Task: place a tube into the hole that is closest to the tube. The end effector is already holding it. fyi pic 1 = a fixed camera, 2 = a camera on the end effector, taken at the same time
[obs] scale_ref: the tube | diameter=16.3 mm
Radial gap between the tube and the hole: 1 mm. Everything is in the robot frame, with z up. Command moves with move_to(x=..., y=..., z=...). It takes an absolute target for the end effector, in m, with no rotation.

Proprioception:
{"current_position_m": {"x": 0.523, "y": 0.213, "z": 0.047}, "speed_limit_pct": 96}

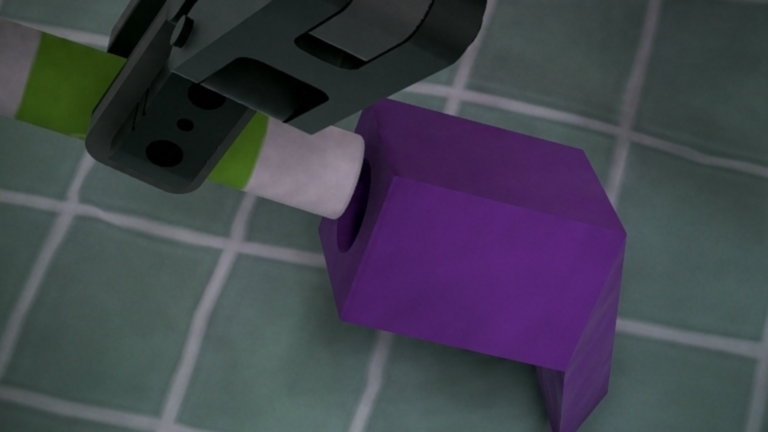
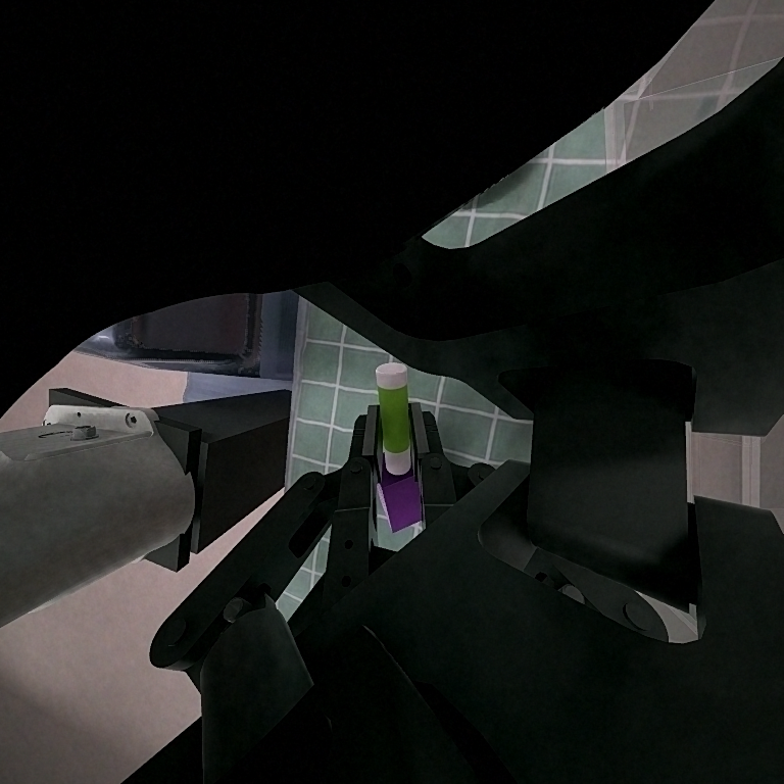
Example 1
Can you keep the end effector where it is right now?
move_to(x=0.523, y=0.213, z=0.047)

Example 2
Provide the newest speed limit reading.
96%
